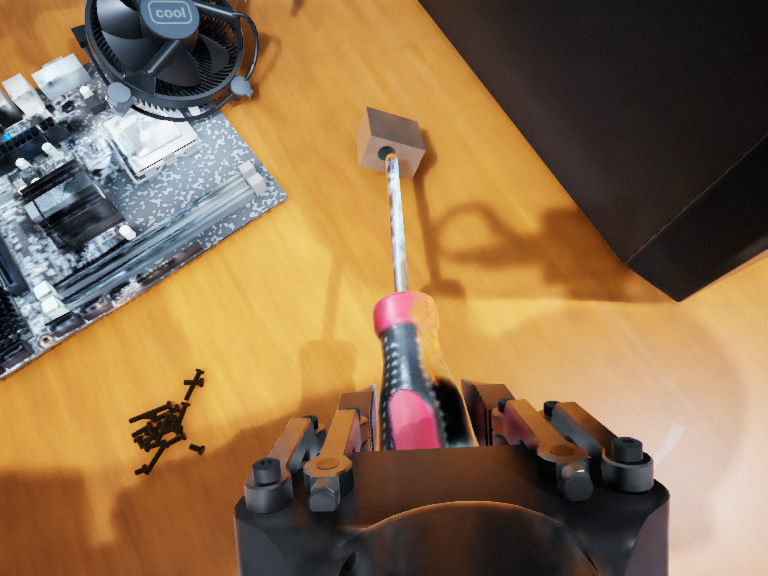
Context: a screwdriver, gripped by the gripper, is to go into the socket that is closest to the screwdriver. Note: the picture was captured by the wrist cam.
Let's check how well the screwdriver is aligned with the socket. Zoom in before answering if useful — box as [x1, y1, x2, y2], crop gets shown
[330, 100, 440, 210]
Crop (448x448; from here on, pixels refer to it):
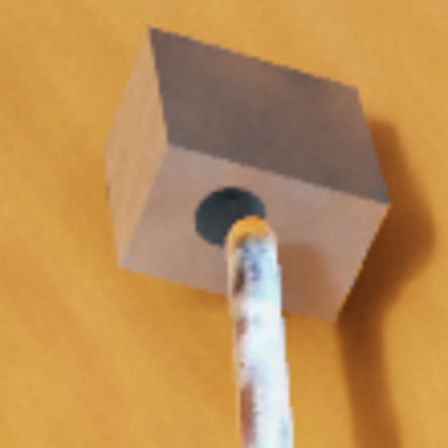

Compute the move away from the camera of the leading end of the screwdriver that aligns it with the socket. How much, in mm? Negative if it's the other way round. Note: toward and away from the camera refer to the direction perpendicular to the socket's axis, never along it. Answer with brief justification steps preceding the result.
Leading end at (249, 230), socket at (230, 218)
Gap along the axis ≈ 18.6 mm
Pushed straight in, it lands at (234, 158)
Its miss has a component of 57.3 px towards the camera
Scale that way ≈ 6.11 px/mm
Offset = 57.3 / 6.11 = 9.4 mm
Final answer: 9.4

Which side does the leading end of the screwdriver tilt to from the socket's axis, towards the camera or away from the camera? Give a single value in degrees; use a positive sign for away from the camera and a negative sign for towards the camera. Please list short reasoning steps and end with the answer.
Leading end at (249, 230)
30 mm back along its center line: (272, 399)
If it were straight, that would be at (275, 359)
The difference has a component of 41.6 px away from the camera
At about 6.36 px/mm, that's 41.6 / 6.36 = 6.5 mm
Its tail end leans asin(6.5 / 30) = 13° that way, so its leading end points towards the camera
Final answer: -13
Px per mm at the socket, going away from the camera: 6.0
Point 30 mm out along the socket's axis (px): (253, 338)
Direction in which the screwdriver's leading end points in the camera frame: [-0.10, -0.85, 0.52]
